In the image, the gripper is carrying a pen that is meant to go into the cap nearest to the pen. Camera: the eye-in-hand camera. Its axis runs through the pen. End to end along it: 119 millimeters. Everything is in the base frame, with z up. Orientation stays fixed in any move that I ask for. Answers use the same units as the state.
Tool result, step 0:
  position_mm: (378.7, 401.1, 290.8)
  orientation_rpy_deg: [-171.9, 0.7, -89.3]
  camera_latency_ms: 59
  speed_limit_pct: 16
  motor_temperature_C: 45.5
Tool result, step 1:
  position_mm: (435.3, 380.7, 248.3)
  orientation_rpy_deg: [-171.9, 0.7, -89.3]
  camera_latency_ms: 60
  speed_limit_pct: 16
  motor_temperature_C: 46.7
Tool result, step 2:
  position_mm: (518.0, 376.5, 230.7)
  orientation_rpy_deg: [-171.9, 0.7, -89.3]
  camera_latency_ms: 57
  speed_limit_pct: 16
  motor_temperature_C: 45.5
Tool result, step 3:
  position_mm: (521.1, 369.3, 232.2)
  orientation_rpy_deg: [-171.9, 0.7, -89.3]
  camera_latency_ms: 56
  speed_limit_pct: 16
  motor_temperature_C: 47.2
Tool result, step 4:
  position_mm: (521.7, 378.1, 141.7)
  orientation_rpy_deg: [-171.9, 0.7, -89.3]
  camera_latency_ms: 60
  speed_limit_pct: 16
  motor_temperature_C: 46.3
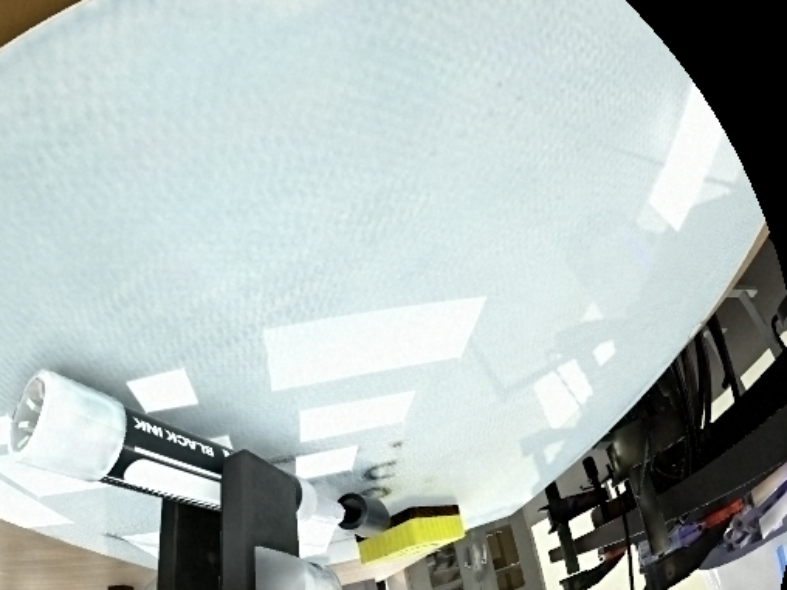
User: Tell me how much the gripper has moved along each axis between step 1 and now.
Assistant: (86.4, -2.6, -106.6)
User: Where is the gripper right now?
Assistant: (521.7, 378.1, 141.7)
